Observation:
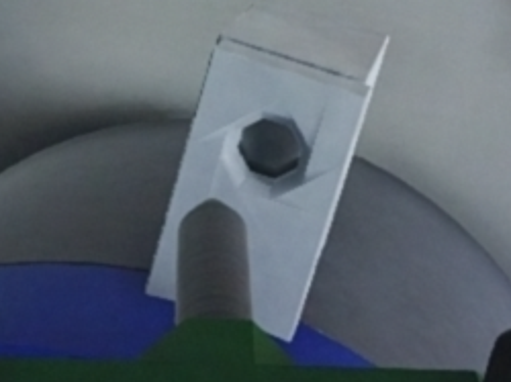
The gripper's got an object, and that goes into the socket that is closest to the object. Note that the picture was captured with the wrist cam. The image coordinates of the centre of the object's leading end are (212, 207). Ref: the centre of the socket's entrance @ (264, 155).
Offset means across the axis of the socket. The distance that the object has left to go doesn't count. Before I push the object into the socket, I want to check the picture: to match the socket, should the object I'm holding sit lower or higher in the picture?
lower

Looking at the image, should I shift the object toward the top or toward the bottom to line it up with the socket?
Shift it toward the bottom of the image.

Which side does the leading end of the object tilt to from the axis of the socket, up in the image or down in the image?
Up

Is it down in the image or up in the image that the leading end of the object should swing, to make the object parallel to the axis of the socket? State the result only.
Down

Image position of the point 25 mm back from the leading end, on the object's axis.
(214, 366)

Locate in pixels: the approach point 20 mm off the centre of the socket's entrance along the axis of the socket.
(230, 207)

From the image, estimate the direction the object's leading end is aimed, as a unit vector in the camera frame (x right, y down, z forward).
[-0.07, -0.42, 0.91]

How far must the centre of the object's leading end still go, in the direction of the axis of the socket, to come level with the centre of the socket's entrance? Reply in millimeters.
35.2 mm

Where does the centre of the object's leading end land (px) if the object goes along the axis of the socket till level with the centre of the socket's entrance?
(276, 115)

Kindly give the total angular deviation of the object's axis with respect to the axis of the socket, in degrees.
16°
